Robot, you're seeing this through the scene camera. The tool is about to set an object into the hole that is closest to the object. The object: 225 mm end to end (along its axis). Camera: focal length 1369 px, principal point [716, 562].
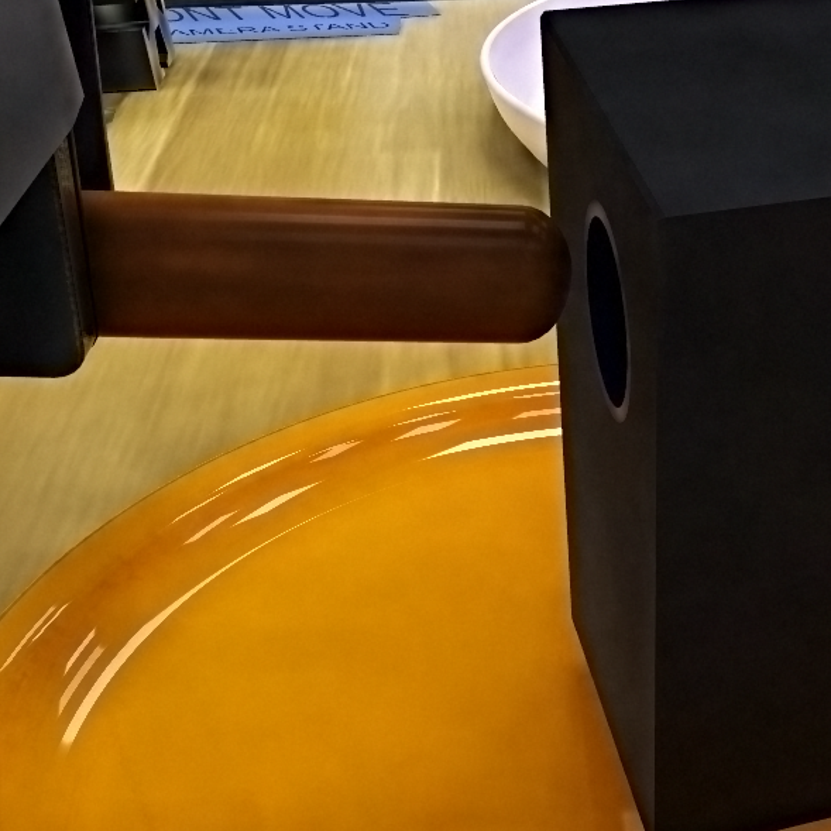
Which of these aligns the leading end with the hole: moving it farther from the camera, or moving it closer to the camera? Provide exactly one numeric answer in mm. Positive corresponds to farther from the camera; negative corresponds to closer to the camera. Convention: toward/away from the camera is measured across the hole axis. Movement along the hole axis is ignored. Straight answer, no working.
3.2

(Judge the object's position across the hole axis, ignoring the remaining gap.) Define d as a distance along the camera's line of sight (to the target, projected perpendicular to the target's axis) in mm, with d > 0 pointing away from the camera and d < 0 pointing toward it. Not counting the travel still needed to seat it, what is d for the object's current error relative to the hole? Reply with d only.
-3.2

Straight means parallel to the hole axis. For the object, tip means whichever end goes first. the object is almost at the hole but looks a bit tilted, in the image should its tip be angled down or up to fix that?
its tip should be angled up.

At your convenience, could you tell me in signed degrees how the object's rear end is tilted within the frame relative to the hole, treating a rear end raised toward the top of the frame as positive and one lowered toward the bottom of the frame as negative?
+10°

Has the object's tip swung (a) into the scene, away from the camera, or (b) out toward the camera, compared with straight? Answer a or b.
b

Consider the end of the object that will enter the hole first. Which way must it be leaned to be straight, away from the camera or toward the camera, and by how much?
Away from the camera, 4°

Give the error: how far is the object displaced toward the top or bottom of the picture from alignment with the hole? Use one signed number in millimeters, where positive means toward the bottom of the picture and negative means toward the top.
-4.0 mm
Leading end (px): [572, 276]
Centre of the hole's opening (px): [606, 314]
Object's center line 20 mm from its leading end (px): [356, 268]
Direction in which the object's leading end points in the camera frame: [0.98, -0.01, 0.21]
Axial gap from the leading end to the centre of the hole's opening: 3.4 mm
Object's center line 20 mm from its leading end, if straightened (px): [360, 305]
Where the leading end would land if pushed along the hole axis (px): [606, 271]
